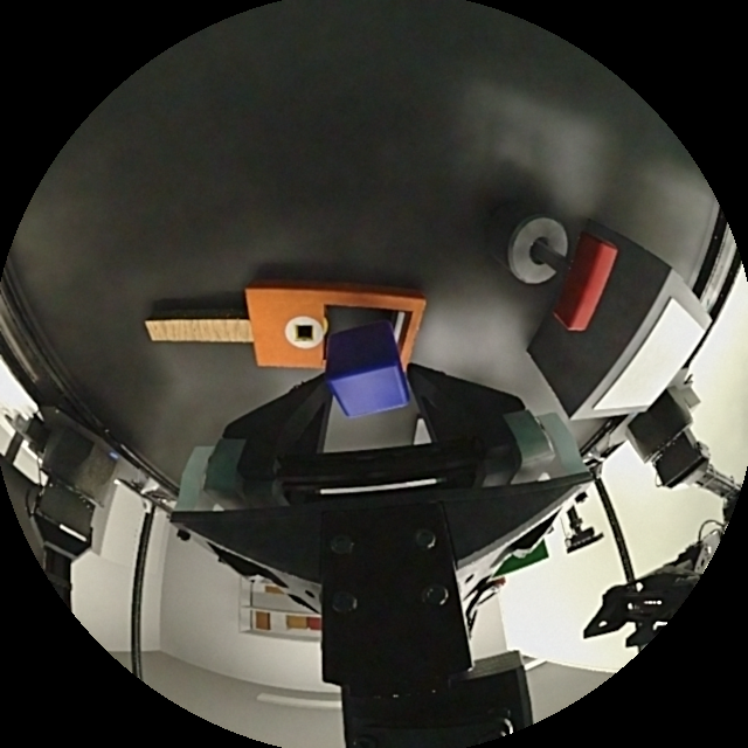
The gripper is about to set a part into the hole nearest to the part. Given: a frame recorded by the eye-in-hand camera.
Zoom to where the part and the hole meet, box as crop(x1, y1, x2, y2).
crop(280, 290, 430, 440)
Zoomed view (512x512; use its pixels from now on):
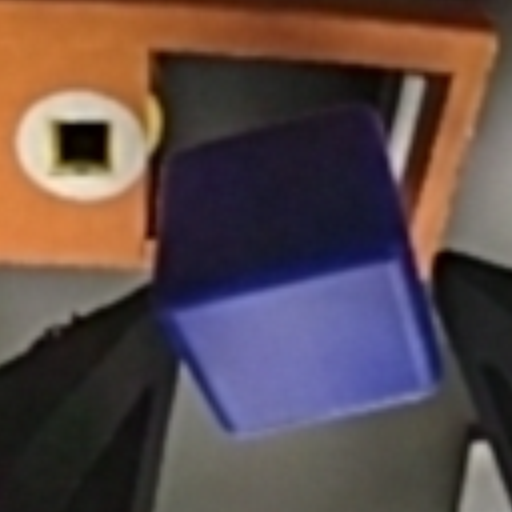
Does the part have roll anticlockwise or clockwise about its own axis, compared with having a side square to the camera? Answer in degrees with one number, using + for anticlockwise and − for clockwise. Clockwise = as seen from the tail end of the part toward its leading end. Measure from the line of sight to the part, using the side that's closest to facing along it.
10.8
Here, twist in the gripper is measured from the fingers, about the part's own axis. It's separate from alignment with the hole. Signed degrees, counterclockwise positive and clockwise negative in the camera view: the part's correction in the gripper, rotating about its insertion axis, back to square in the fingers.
-10.9°
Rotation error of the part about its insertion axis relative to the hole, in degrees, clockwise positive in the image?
-22.4
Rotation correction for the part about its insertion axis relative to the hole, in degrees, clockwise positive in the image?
+22.4
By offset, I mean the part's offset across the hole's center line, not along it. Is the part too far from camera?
Yes
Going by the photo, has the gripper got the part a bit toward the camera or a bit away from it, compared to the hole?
A bit away from the camera, 5.8 mm.
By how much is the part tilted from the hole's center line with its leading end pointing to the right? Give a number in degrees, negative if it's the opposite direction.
-0.3
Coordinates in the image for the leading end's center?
(291, 199)
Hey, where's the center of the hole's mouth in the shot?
(288, 158)
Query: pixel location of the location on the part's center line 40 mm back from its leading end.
(307, 352)
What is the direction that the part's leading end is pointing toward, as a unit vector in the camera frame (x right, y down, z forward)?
[-0.09, -0.69, 0.72]
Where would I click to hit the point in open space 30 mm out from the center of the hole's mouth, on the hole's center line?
(299, 264)
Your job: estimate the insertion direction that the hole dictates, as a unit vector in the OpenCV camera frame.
[-0.08, -0.70, 0.71]
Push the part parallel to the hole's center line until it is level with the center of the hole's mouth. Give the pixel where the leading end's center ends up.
(289, 182)
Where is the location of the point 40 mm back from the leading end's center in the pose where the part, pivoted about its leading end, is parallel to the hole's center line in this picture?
(306, 355)
